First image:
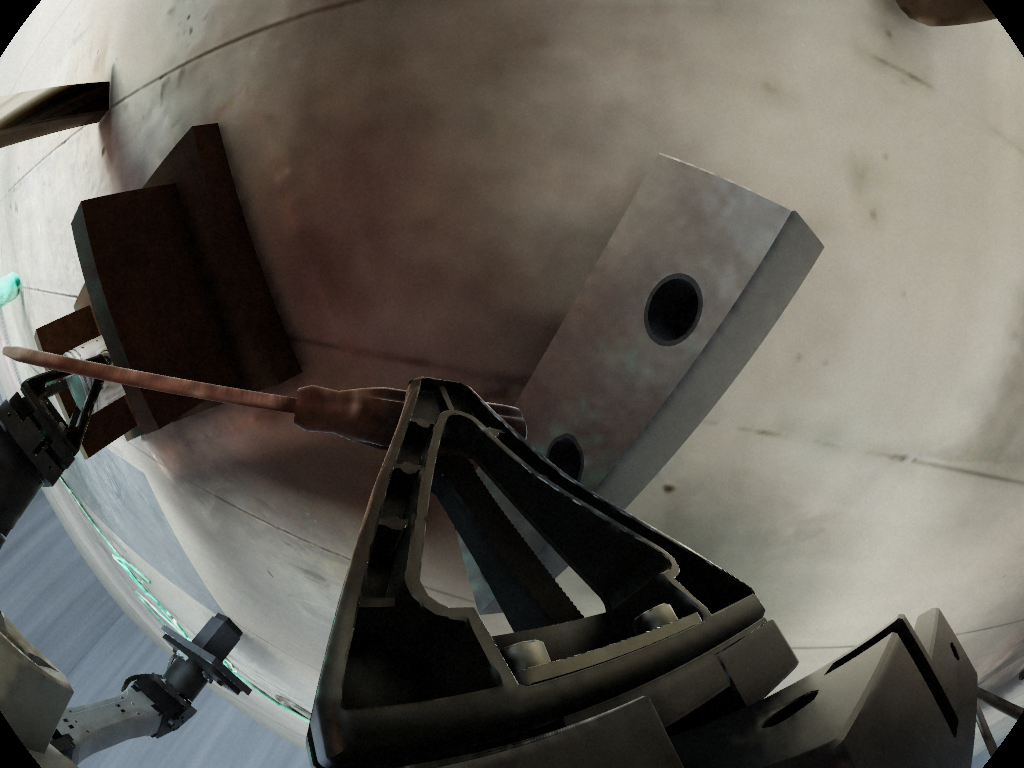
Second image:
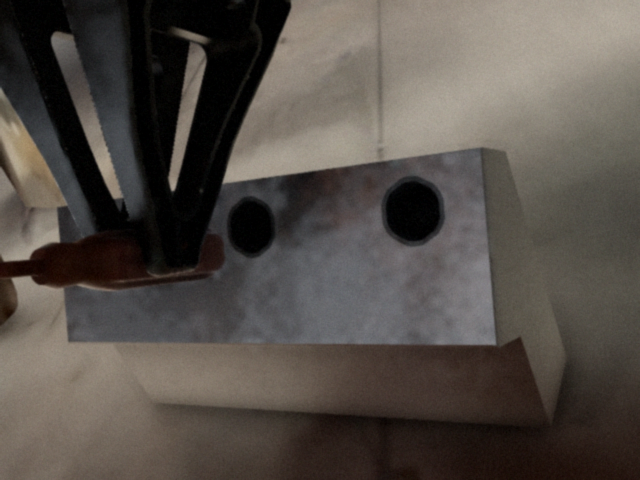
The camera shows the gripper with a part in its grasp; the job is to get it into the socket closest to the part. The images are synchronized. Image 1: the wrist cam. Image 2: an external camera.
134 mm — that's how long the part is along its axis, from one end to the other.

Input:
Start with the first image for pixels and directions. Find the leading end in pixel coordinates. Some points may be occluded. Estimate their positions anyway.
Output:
(517, 434)
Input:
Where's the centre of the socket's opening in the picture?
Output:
(562, 465)
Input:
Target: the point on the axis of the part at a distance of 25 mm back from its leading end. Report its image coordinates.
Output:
(425, 424)
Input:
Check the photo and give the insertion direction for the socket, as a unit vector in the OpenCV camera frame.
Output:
[0.85, 0.17, 0.49]
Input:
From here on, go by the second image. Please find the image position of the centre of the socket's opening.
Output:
(250, 227)
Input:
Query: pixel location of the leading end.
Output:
(209, 251)
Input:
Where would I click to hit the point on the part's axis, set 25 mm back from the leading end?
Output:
(143, 257)
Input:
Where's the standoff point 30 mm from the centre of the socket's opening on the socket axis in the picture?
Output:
(177, 230)
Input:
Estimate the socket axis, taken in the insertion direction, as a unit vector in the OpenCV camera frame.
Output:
[0.53, -0.04, 0.85]
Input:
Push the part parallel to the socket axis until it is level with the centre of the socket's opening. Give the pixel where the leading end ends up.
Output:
(242, 249)
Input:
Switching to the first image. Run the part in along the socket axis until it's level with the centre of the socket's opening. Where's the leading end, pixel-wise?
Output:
(561, 440)
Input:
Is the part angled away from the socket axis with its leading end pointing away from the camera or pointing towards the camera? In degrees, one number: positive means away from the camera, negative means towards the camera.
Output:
-1
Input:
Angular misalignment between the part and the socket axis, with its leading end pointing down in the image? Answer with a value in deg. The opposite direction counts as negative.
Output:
-1
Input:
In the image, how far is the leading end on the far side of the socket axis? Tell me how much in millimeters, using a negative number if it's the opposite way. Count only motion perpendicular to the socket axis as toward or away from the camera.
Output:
+1.8
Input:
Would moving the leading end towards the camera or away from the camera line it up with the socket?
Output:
Towards
